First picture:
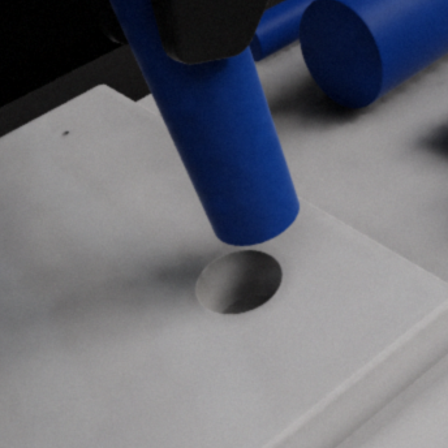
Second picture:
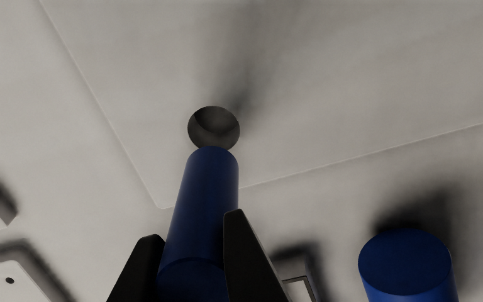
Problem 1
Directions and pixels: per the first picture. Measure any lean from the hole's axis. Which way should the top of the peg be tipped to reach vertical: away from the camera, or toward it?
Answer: toward
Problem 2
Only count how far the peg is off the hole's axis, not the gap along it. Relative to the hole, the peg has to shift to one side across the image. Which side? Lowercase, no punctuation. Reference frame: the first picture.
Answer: left
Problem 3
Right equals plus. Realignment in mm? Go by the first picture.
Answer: -6.7 mm
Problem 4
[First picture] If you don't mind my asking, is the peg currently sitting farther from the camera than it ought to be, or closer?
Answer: farther
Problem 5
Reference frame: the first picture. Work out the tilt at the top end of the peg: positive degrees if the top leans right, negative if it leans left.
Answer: -4°
